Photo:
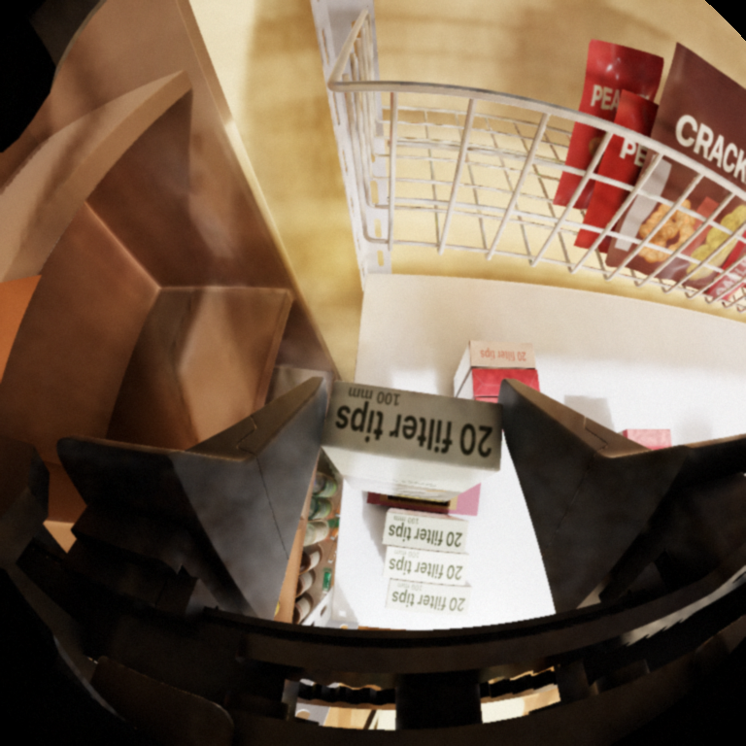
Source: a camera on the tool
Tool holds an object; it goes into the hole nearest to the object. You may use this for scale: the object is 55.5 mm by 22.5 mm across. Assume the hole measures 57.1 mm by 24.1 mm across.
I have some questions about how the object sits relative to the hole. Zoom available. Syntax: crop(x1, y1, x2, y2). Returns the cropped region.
crop(310, 350, 500, 540)
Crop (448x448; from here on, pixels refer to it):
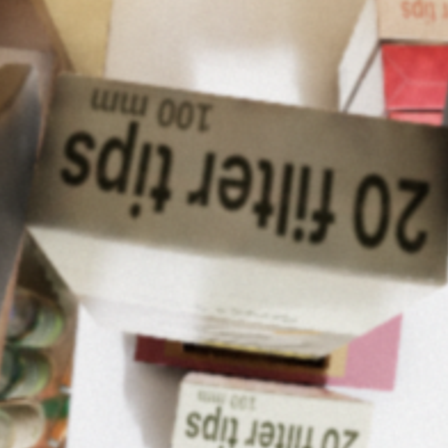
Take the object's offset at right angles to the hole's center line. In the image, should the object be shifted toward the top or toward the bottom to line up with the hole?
Toward the bottom
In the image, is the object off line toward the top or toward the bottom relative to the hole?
Toward the top
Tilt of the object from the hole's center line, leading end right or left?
left
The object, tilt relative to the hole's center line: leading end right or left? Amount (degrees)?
2° left
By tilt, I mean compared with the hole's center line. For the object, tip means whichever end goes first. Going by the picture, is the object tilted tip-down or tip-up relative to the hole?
tip-down
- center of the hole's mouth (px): (259, 330)
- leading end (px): (214, 301)
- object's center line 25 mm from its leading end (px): (219, 283)
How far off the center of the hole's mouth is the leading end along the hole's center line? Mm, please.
Hard to tell when looking along the axis: probably 97 to 129 mm. A side view would help.
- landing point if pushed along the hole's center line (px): (213, 319)
